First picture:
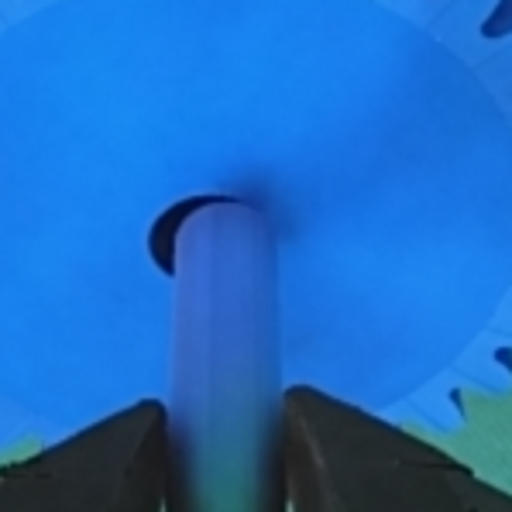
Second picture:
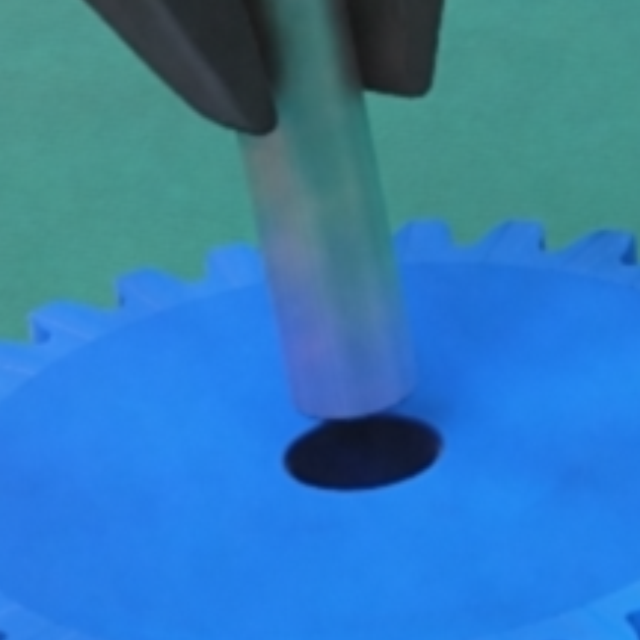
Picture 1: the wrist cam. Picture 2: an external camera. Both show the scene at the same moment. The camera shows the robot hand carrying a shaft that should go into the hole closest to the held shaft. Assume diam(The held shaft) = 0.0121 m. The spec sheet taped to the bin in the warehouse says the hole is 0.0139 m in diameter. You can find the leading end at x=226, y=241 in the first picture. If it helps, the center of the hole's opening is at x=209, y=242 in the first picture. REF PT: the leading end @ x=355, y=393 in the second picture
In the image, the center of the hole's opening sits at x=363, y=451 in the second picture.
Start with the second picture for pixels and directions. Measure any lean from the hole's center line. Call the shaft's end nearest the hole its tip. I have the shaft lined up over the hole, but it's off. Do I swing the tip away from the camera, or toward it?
Away from the camera.

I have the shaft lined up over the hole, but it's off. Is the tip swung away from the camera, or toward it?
Toward the camera.

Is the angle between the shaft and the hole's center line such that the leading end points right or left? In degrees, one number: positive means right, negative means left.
+3.8

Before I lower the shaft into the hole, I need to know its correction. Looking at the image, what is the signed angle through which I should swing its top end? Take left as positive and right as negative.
-3.8°

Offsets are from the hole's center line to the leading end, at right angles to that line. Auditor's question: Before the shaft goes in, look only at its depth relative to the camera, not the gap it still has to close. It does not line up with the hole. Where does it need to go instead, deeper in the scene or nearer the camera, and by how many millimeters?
Nearer the camera, 4 mm

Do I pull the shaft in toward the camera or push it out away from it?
Pull it in toward the camera, 4 mm.
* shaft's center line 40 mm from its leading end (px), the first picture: x=225, y=483
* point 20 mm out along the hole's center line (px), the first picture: x=212, y=359
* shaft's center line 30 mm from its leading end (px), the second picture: x=296, y=98
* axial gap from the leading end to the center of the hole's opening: 4 mm
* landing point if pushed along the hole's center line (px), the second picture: x=360, y=431
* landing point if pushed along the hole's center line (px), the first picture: x=225, y=219

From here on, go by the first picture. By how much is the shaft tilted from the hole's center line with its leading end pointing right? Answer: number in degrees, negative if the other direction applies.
+1.7

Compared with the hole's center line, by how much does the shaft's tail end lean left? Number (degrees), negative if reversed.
+1.7
